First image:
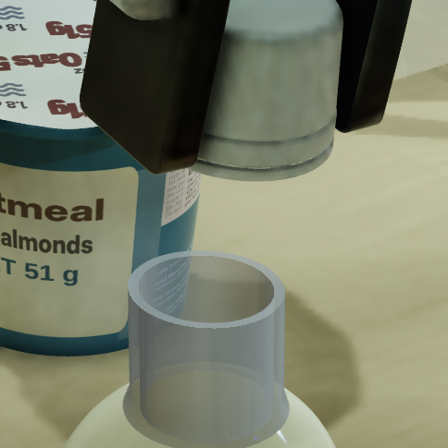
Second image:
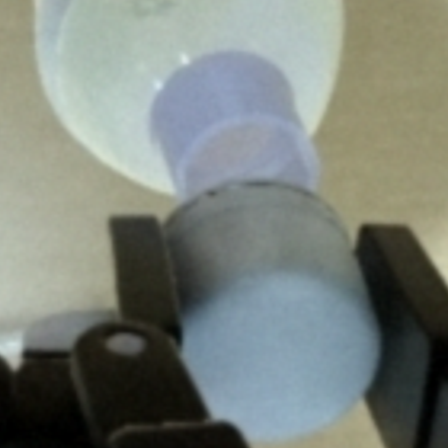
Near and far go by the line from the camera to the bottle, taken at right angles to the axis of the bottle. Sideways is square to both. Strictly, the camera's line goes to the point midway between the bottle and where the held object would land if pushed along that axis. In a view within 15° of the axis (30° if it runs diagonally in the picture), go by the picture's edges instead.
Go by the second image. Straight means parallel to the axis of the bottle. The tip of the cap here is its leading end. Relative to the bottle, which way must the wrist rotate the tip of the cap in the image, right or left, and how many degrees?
Left, 3 degrees
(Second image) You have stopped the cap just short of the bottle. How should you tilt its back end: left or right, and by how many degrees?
Right, 3°
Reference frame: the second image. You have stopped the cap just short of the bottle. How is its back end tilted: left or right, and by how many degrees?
Left, 3°
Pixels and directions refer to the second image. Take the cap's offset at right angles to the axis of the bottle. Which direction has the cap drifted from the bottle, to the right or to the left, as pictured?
It has drifted to the left.
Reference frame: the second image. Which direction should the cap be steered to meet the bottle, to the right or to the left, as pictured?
It should be steered to the right.
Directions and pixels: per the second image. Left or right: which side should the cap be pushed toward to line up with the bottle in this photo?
right
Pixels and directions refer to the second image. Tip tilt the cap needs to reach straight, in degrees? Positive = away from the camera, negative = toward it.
-4°
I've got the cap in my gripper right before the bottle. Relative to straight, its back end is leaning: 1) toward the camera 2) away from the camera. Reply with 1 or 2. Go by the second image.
1
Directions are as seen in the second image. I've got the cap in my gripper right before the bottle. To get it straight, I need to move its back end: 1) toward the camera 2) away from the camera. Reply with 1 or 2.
2
